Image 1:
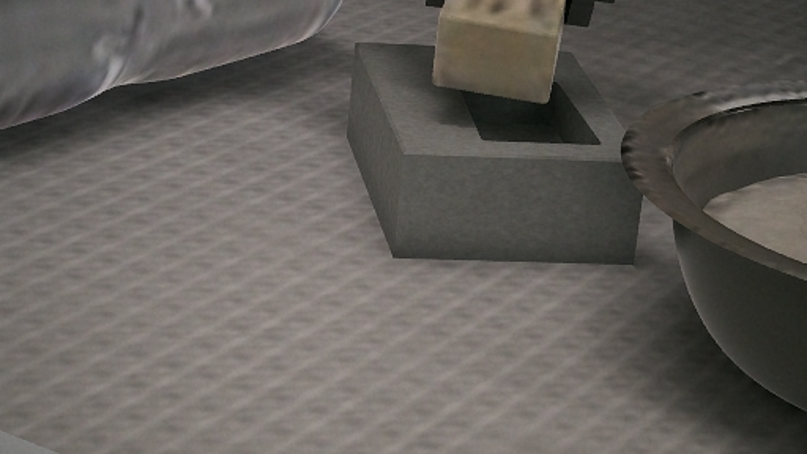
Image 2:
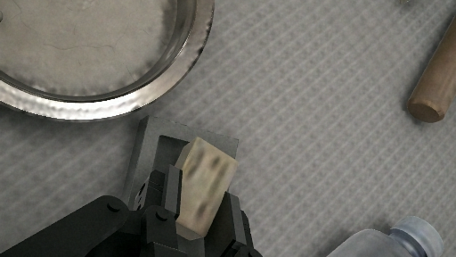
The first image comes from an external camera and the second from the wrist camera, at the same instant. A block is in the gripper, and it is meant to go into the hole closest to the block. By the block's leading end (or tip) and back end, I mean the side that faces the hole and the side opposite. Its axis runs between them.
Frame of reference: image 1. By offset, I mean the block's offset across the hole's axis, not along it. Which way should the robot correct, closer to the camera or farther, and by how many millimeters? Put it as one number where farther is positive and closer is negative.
-4.1 mm
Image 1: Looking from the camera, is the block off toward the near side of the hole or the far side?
Far side
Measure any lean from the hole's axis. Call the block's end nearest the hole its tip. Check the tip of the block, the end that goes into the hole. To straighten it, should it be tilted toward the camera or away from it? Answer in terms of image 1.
Toward the camera
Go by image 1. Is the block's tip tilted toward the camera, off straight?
No.
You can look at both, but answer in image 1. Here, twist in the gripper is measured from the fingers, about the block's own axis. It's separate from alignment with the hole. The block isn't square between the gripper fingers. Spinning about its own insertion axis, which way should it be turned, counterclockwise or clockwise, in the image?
counterclockwise
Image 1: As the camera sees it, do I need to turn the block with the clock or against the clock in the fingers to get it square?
against
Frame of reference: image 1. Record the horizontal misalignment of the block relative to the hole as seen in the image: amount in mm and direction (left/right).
6.1 mm left
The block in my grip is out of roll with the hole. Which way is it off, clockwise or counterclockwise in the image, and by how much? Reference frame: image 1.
Clockwise, by 17.5°.
